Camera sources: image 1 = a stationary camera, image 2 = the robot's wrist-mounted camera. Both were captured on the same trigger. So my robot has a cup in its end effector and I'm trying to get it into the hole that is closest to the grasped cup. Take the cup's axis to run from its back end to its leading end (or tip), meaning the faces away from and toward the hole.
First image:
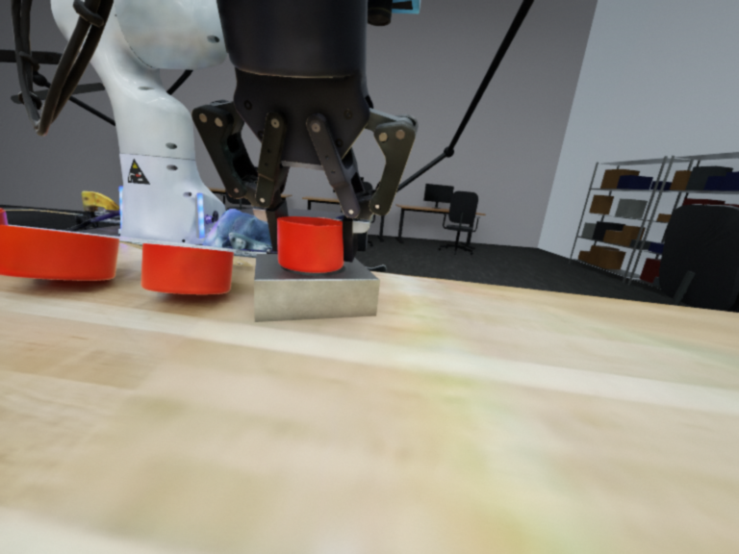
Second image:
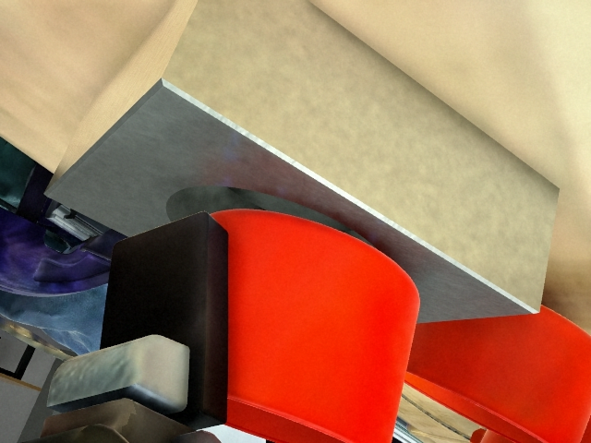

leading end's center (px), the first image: (311, 265)
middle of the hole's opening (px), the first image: (313, 266)
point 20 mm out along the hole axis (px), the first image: (314, 242)
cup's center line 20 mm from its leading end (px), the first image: (312, 240)
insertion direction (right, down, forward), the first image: [-0.09, 0.96, 0.28]
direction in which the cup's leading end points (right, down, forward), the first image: [-0.10, 0.96, 0.27]
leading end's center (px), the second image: (306, 262)
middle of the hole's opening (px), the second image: (276, 247)
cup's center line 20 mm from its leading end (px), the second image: (277, 350)
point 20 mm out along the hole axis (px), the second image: (248, 329)
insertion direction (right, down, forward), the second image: [0.29, -0.87, 0.39]
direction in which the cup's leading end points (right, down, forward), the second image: [0.30, -0.87, 0.39]
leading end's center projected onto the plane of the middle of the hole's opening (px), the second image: (311, 247)
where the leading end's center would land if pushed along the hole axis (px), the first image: (311, 269)
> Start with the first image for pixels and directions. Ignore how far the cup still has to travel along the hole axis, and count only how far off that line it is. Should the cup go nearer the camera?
No
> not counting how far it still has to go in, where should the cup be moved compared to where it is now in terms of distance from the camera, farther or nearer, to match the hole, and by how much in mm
farther, 9.6 mm
